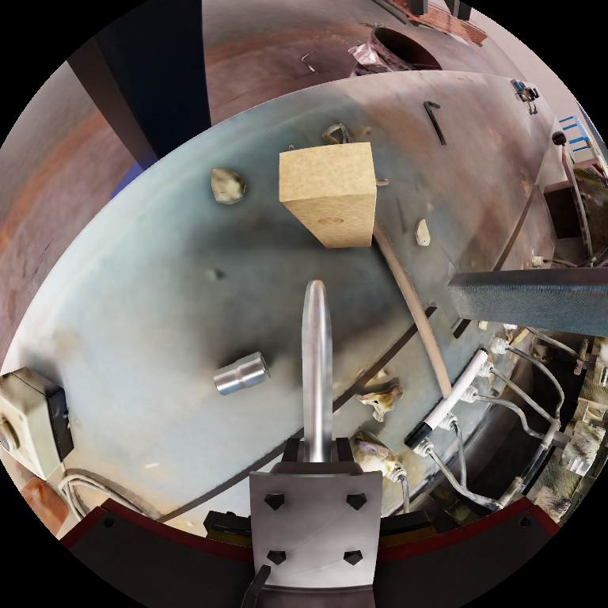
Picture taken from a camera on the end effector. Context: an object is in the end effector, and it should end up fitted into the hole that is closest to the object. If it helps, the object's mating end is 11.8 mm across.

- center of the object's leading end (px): (315, 280)
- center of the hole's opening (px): (330, 221)
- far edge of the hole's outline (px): (330, 224)
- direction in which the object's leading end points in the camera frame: [-0.01, -1.00, 0.04]
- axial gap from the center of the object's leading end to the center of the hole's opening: 28.6 mm
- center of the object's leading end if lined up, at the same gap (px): (332, 279)
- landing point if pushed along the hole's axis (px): (313, 223)

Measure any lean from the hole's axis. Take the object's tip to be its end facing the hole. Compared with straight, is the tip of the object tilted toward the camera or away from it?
The tip is tilted 5.8° away from the camera.

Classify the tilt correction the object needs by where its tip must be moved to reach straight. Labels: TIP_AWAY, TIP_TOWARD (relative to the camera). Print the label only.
TIP_TOWARD

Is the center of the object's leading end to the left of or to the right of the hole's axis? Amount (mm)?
left, 8.2 mm

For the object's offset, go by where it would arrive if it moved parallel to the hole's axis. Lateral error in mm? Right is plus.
-8.2 mm

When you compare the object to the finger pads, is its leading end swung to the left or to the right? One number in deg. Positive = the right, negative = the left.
0.5
